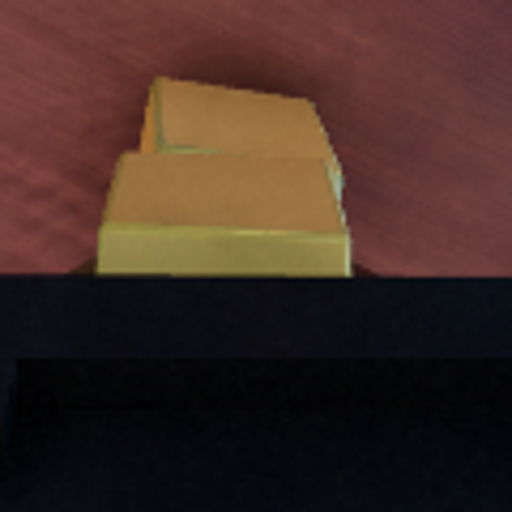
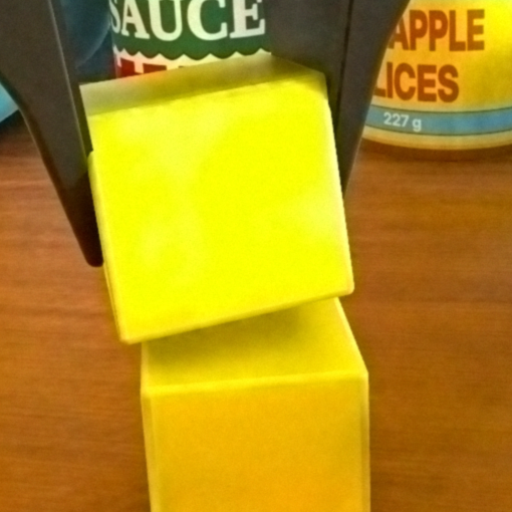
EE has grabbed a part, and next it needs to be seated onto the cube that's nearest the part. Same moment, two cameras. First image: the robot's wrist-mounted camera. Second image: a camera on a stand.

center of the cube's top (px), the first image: (233, 261)
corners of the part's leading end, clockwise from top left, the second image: (102, 276), (298, 234), (358, 295), (121, 348)
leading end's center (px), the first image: (219, 262)
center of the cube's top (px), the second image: (245, 326)
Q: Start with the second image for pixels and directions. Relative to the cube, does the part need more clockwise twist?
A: Yes.
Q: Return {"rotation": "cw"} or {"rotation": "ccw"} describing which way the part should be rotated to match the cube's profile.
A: {"rotation": "cw"}
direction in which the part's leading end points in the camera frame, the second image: [0.15, 0.97, 0.18]
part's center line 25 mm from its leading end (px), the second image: (191, 110)
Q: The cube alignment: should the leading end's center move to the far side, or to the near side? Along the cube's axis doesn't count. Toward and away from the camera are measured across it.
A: near side
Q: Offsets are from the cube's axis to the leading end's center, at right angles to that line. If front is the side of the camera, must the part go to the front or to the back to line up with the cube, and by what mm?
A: To the front, 2.1 mm.
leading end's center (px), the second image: (220, 285)
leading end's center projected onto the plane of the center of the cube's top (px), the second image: (222, 320)
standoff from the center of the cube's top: 5.4 mm
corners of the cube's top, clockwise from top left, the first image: (154, 143), (346, 171), (313, 380), (118, 353)
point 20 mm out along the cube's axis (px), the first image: (248, 342)
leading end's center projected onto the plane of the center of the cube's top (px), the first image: (216, 242)
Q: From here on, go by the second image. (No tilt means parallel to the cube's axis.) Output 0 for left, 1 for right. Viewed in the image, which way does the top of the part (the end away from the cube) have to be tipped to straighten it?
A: 1
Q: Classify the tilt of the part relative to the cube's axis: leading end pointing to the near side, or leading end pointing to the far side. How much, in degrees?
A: near side, 5°
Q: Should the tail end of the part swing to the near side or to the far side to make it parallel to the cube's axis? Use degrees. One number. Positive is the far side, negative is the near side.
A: -5
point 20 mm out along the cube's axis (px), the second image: (237, 190)
